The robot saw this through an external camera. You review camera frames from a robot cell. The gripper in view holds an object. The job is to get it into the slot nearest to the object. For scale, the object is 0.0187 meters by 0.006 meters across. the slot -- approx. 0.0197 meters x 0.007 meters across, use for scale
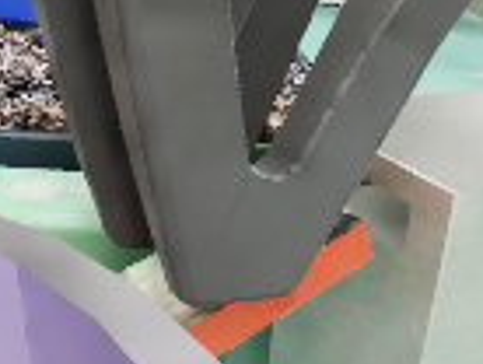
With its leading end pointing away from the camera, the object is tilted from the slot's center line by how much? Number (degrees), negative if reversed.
-9
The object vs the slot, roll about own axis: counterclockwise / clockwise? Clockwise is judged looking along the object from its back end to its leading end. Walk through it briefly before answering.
Across its leading end, its midline runs from (320, 199) to (331, 238)
Matched to the slot, that would run from (322, 200) to (328, 236)
So it's rolled about 10° counterclockwise
Answer: Counterclockwise
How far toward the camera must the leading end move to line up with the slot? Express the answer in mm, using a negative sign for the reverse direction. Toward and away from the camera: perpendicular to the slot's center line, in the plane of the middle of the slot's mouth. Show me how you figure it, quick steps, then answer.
Leading end at (325, 218), slot at (356, 199)
Gap along the axis ≈ 3.4 mm
Pushed straight in, it lands at (345, 214)
Its miss has a component of 13.5 px away from the camera
Scale that way ≈ 4.72 px/mm
Offset = 13.5 / 4.72 = 2.9 mm
Answer: 2.9
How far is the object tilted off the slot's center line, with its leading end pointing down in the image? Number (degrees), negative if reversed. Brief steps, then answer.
Leading end at (325, 218)
20 mm back along its center line: (198, 293)
If it were straight, that would be at (192, 248)
The difference has a component of 46.7 px down in the image
At about 8.43 px/mm, that's 46.7 / 8.43 = 5.5 mm
Its back end leans asin(5.5 / 20) = 16° that way, so its leading end points up in the image
Answer: -16
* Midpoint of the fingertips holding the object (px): (193, 271)
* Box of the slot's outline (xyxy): [308, 148, 412, 255]
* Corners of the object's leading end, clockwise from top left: (280, 183), (365, 217), (376, 258), (291, 220)
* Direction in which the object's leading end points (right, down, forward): [0.72, -0.38, 0.58]
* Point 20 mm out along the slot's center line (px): (225, 227)
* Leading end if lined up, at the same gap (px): (335, 203)
